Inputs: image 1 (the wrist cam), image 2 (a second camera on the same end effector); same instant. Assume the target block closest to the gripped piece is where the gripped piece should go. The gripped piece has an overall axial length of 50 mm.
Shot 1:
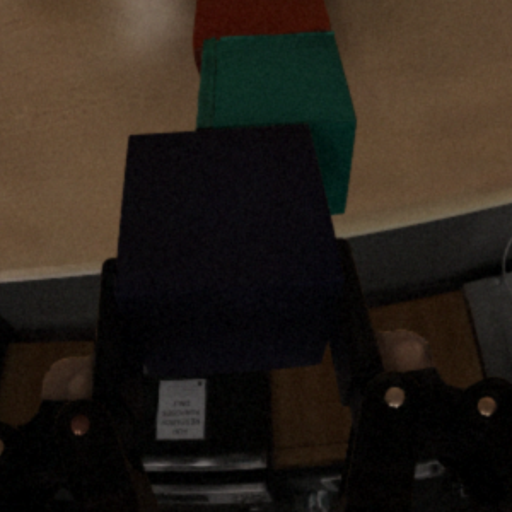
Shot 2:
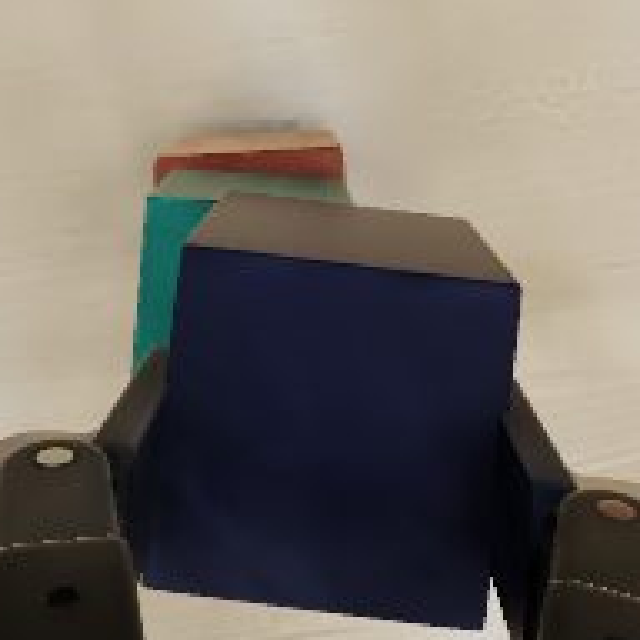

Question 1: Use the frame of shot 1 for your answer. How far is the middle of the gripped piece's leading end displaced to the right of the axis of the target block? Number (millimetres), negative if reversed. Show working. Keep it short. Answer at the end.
Leading end at (222, 187), target block at (277, 176)
Gap along the axis ≈ 4.0 mm
Pushed straight on, it lands at (222, 178)
Its miss has a component of 55.3 px left
Scale that way ≈ 3.25 px/mm
Offset = 55.3 / 3.25 = 17.0 mm
=> -17.0
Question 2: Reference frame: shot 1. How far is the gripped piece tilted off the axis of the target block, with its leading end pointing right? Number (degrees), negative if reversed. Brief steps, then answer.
Leading end at (222, 187)
50 mm back along its center line: (232, 338)
If it were straight, that would be at (220, 339)
The difference has a component of 12.0 px right
At about 4.05 px/mm, that's 12.0 / 4.05 = 3.0 mm
Its tail end leans asin(3.0 / 50) = 3° that way, so its leading end points left
=> -3
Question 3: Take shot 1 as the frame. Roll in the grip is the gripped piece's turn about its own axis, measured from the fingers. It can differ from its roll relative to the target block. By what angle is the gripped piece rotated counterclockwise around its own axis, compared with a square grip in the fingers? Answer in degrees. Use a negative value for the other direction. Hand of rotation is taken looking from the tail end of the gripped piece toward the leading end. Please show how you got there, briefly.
Across its leading end, its midline runs from (141, 192) to (303, 182)
Square in the fingers, that would run from (142, 194) to (303, 180)
So it's rolled about 2° clockwise
=> -2
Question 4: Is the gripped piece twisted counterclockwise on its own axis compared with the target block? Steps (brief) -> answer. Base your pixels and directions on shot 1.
Across its leading end, its midline runs from (141, 192) to (303, 182)
Matched to the target block, that would run from (142, 194) to (303, 179)
So it's rolled about 3° clockwise
=> No
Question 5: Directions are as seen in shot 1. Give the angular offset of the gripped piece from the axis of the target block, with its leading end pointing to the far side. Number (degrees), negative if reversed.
+1
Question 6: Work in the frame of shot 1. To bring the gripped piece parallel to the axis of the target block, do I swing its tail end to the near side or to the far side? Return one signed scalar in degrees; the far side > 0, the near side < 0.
+1
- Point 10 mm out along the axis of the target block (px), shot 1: (279, 201)
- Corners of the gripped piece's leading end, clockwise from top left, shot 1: (128, 133), (308, 122), (298, 229), (152, 239)
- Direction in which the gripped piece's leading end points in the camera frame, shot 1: [-0.07, -0.67, 0.74]
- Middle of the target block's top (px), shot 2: (248, 311)
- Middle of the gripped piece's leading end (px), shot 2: (332, 325)
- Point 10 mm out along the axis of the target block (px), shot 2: (246, 326)
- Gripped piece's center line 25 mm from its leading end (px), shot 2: (332, 371)
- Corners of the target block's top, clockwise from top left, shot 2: (143, 195), (367, 209), (352, 426), (126, 415)
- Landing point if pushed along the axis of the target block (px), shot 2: (330, 319)
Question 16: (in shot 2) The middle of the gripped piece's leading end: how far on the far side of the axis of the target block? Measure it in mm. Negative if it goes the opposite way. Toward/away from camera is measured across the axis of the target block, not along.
+2.6
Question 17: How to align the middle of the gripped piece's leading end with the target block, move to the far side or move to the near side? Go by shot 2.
Near side
